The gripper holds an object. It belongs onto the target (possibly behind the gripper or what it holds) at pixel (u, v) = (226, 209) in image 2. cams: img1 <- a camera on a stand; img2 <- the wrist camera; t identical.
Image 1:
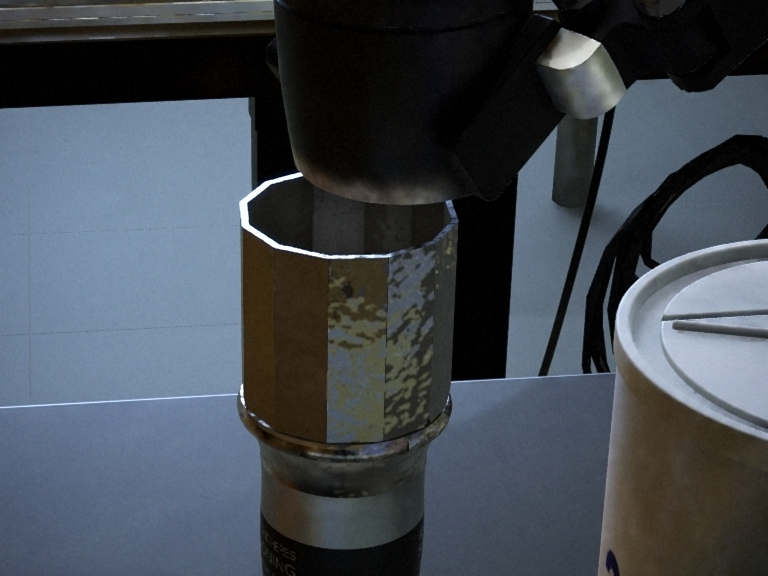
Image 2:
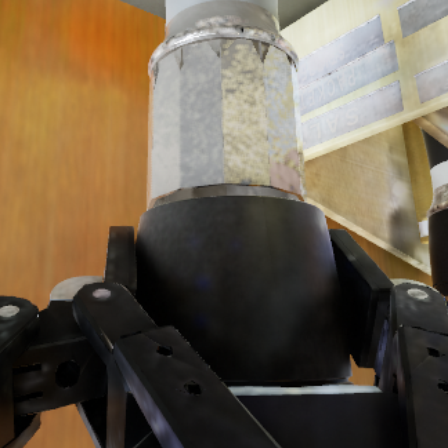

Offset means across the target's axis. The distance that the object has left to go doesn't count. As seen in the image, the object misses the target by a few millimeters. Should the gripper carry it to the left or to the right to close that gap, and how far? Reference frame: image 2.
To the left, 1 mm
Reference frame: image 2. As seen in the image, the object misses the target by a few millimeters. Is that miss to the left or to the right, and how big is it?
To the right, 1 mm
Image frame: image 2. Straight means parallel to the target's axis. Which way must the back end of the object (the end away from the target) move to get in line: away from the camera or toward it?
Toward it
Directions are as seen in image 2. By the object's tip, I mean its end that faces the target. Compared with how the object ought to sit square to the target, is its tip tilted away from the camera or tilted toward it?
Toward it
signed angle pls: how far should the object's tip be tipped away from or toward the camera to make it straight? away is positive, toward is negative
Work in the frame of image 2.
+3°
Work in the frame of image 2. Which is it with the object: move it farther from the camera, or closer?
Move it farther from the camera, 18 mm.
